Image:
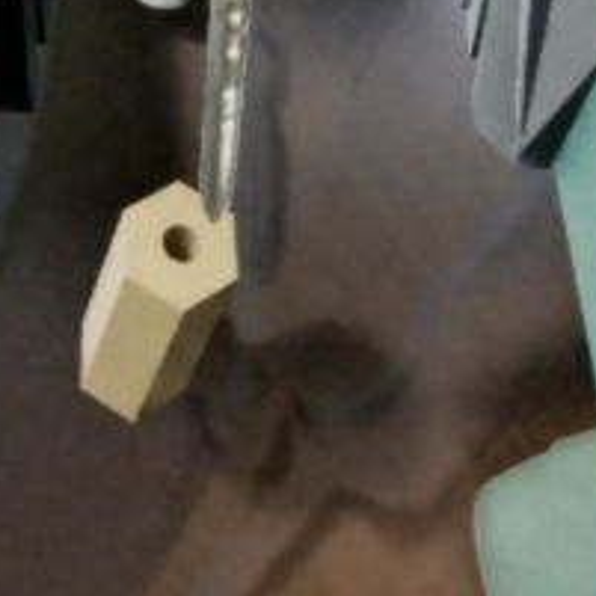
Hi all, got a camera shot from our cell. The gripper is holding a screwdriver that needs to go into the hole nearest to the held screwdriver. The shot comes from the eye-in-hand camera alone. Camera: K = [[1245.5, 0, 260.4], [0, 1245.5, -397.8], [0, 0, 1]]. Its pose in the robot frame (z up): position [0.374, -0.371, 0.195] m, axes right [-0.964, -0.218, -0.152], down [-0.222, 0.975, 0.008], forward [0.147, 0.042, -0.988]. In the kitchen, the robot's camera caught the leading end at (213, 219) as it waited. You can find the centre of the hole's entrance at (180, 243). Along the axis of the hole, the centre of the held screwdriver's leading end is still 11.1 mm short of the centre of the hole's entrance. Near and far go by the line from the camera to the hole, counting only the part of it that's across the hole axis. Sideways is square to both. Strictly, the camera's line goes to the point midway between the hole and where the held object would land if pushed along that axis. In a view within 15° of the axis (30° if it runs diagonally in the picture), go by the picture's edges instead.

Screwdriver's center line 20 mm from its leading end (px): (224, 119)
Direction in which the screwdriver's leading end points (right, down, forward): [-0.08, 0.84, 0.54]
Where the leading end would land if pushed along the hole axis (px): (193, 264)

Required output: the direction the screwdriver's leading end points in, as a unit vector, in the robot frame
[-0.03, 0.85, -0.52]

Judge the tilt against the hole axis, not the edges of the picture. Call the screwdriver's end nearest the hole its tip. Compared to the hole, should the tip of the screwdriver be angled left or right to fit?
Left.

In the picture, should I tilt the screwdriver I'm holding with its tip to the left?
Yes

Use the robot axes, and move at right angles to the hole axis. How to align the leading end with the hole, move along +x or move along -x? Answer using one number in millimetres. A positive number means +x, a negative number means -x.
2.3

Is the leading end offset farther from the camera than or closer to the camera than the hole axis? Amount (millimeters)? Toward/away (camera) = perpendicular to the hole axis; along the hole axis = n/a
1.7 mm closer

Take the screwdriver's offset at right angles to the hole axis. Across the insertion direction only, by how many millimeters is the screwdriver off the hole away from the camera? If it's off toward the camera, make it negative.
-1.7 mm
